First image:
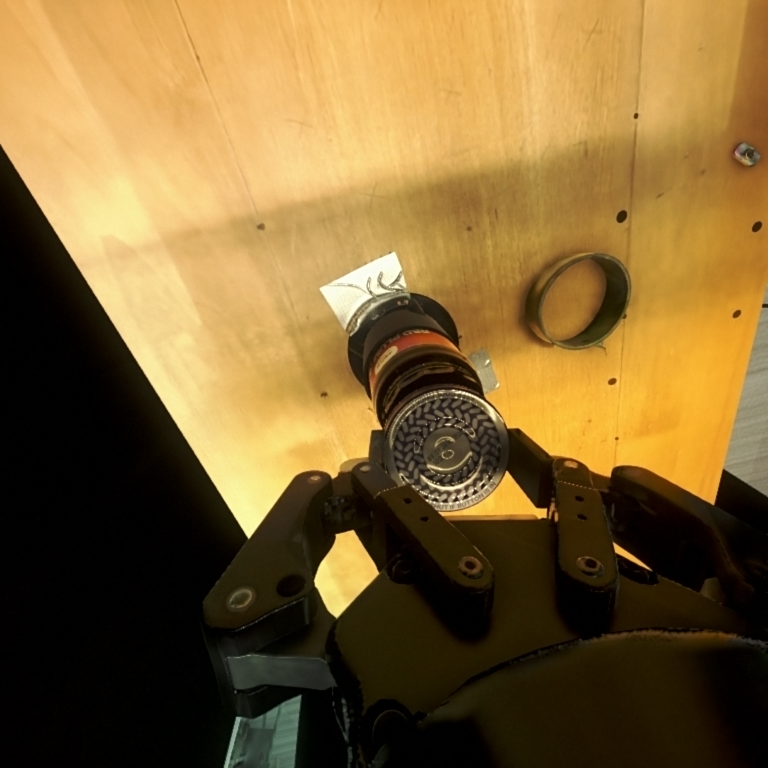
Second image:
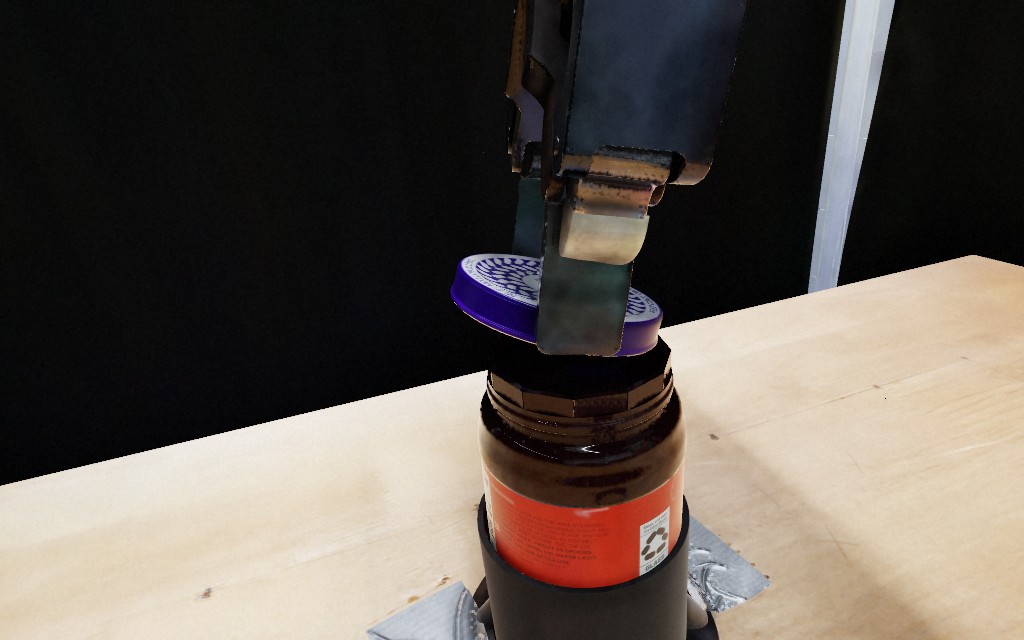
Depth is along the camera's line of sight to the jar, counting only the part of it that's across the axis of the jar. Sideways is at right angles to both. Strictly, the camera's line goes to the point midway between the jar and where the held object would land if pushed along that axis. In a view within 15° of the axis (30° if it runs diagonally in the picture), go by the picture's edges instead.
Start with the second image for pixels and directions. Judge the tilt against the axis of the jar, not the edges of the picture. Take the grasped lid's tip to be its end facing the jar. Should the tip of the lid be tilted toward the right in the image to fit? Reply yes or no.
yes
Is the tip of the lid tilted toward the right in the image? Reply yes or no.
no
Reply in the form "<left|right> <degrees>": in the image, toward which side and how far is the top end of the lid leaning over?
right 16
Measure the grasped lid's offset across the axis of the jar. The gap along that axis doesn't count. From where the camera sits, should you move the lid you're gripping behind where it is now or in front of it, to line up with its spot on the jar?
Behind
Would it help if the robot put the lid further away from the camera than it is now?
Yes
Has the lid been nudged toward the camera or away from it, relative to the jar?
Toward it
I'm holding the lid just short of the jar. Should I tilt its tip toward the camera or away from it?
Away from the camera.
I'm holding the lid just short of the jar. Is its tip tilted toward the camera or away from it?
Toward the camera.
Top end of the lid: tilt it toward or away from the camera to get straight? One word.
toward
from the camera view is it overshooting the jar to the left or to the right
to the left
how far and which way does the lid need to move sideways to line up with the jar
7.1 mm right
